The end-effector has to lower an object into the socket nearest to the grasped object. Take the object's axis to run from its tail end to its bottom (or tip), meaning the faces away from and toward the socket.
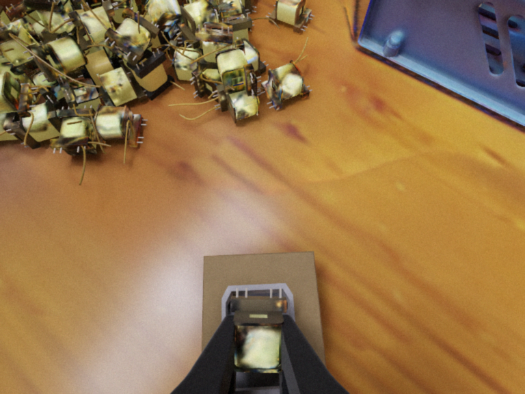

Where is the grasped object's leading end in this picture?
(258, 328)
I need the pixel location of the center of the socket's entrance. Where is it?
(259, 337)
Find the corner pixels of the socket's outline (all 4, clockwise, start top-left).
(225, 291), (288, 288), (296, 387), (226, 391)
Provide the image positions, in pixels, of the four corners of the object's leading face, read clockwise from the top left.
(231, 286), (286, 287), (284, 369), (229, 369)
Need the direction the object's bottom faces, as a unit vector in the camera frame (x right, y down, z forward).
[-0.01, 0.01, 1.00]
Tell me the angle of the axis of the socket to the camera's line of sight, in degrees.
1.5 degrees
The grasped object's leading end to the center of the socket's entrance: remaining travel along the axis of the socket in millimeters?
Can't tell exactly when looking along the axis: about 4 to 17 mm. A look from the side would help.
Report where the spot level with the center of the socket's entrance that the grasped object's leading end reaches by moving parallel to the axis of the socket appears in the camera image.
(258, 329)
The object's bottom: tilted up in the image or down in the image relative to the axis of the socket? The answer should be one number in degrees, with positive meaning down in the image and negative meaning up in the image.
-23.1
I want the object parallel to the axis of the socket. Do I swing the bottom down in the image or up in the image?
Down
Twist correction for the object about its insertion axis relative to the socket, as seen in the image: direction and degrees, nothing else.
counterclockwise 3.6°
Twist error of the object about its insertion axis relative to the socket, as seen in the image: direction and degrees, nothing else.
clockwise 3.6°
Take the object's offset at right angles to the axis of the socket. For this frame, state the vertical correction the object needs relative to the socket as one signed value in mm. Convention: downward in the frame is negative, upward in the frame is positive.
-2.4 mm
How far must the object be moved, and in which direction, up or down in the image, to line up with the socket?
2.4 mm down
